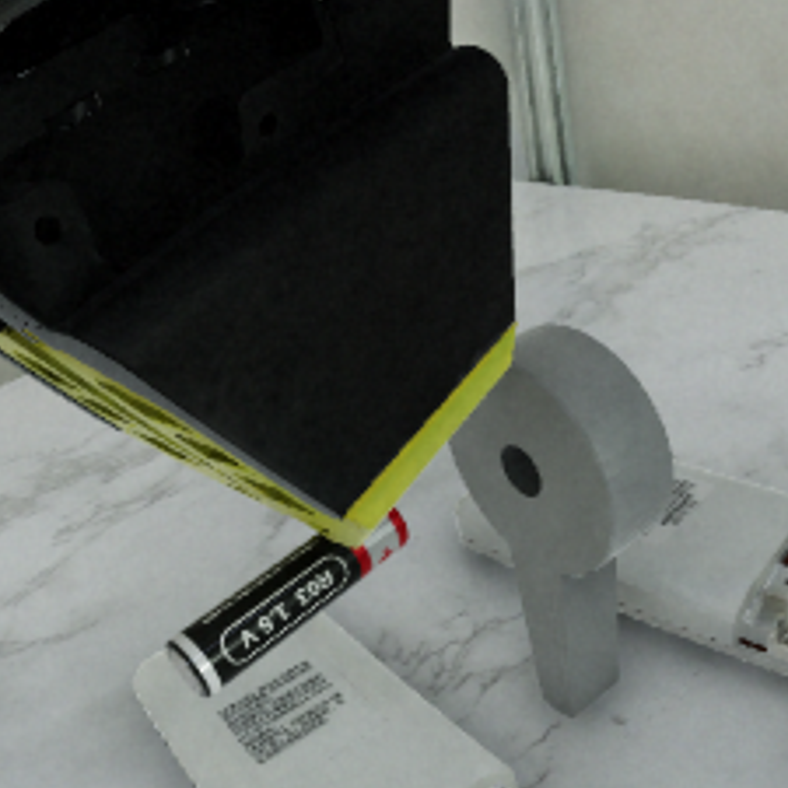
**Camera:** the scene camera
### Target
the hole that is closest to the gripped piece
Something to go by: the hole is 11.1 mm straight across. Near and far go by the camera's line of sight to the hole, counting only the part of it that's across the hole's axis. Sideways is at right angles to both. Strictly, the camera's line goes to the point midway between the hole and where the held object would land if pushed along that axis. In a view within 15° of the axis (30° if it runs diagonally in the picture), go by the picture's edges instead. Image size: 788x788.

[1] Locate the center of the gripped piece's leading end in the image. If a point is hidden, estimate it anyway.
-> [392, 516]

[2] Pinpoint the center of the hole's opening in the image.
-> [520, 471]

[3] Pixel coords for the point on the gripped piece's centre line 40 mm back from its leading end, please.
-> [208, 654]

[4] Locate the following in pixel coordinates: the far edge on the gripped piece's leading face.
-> [381, 524]

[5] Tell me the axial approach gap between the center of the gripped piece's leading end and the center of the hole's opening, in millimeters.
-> 28.4 mm

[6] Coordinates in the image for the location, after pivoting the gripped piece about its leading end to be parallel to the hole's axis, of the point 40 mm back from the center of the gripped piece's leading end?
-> [186, 633]

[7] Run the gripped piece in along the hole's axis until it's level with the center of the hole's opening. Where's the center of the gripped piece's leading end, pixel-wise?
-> [516, 444]

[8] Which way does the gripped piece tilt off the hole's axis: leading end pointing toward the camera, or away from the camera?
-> Away

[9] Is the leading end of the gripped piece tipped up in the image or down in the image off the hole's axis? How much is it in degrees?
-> Up, 6 degrees

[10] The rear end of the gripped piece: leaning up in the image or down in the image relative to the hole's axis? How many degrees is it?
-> Down, 6 degrees

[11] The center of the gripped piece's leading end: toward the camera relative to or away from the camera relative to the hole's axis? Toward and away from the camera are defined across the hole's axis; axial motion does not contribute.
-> Toward

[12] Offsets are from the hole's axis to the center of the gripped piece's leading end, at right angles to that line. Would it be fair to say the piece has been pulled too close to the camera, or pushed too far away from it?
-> pulled
